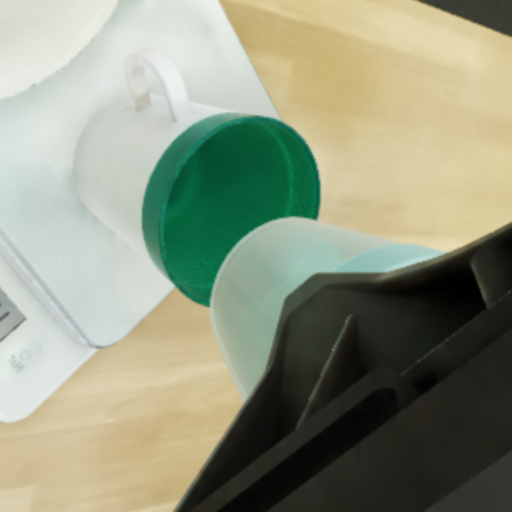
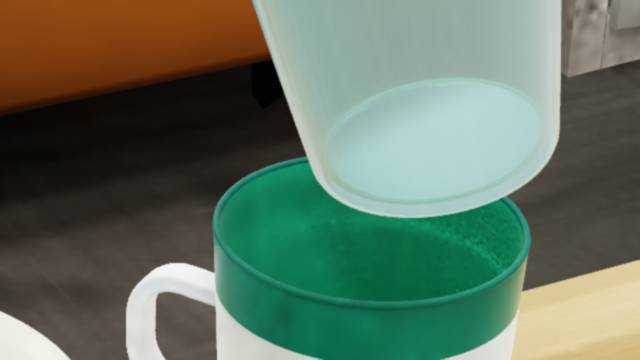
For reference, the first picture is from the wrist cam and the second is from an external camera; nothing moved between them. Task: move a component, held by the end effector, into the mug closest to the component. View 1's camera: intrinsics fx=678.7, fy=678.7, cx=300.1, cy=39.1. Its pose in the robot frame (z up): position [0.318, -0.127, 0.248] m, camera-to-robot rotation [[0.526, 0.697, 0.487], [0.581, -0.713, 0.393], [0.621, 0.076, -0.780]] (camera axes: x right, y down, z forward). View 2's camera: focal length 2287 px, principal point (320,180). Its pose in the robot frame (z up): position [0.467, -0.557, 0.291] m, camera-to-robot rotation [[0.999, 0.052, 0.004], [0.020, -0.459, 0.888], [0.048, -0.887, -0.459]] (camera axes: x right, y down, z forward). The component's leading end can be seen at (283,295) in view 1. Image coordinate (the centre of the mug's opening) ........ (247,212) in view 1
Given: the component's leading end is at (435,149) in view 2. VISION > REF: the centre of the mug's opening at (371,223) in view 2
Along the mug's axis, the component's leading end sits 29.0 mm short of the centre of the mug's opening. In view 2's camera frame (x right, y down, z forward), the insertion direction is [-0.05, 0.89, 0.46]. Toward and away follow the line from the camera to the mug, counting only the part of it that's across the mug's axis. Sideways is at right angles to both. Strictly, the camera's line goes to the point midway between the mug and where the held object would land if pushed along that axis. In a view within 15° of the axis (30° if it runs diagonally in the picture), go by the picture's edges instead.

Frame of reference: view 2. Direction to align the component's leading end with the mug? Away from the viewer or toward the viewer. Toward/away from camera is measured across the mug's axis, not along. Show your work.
View 2: leading end at (435,149), mug at (371,223)
View 1: leading end at (283,295), mug at (247,212)
Let g be the gap along the axis, d the offset away from view 2's camera, and s the offset to the right in view 2
s ≈ 13.2 mm
In view 2 it looks 17.4 mm out along the axis: 0.88 g + 0.47 d - 0.01 s = 17.4
In view 1 it looks 20.0 mm across the axis (down is positive): -0.95 d + 0.3 s = 20.0
Solving: g = 28.9 mm, d = -16.9 mm
=> Away

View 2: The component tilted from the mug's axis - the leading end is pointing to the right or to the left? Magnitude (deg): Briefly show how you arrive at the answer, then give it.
Leading end at (435,149)
30 mm back along its center line: (416,33)
If it were straight, that would be at (445,26)
The difference has a component of 28.1 px to the left
At about 4.63 px/mm, that's 28.1 / 4.63 = 6.1 mm
Its back end leans asin(6.1 / 30) = 12° that way, so its leading end points to the right
=> Right, 12 degrees

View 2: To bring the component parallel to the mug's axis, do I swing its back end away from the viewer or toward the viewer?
Away
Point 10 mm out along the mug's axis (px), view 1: (262,219)
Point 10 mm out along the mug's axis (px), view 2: (374,186)
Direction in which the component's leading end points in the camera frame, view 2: [0.16, 0.83, 0.54]
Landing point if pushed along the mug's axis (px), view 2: (426,262)
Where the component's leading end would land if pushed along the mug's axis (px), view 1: (238,267)
